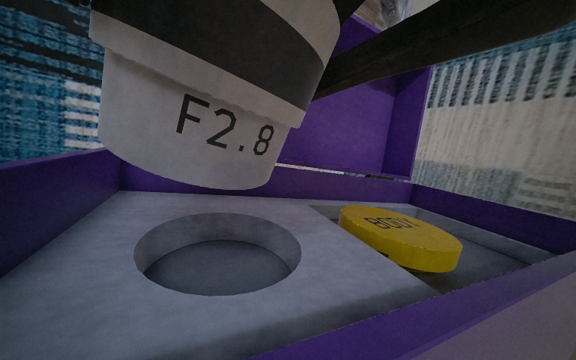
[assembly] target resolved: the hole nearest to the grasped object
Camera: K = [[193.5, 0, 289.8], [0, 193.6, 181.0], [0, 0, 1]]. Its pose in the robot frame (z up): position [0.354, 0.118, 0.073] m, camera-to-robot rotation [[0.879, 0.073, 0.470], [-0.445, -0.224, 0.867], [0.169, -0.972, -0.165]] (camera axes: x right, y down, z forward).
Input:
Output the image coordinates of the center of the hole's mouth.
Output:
(228, 239)
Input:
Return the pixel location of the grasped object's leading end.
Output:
(200, 152)
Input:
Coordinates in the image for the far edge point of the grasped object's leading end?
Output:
(209, 136)
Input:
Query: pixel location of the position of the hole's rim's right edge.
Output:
(297, 239)
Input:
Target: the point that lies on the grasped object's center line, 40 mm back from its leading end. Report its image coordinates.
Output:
(238, 17)
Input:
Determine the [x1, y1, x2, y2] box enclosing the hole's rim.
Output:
[133, 212, 301, 296]
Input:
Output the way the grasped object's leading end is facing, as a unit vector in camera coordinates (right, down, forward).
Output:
[-0.40, 0.86, 0.31]
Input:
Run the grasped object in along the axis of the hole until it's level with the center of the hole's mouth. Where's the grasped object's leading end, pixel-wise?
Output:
(192, 241)
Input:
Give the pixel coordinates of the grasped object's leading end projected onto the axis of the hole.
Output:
(238, 157)
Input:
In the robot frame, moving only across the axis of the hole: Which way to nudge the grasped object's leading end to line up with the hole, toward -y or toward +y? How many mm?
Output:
-y, 0.7 mm
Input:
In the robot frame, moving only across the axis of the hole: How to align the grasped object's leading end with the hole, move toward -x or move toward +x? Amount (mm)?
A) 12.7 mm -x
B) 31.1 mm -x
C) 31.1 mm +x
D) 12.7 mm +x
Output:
D
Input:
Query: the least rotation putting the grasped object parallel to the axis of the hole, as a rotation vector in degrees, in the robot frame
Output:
[-15, -8, 0]
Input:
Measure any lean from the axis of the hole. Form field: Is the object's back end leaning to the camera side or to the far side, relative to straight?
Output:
The back end leans 13° to the camera side.
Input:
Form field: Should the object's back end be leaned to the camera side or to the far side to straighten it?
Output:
The back end should be leaned 13° to the far side.
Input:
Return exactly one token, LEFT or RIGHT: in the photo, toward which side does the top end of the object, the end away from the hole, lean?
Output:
RIGHT
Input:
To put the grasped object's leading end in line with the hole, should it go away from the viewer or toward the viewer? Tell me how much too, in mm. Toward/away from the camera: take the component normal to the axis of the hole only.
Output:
away, 1.1 mm
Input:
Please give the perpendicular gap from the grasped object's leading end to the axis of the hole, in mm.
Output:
12.7 mm
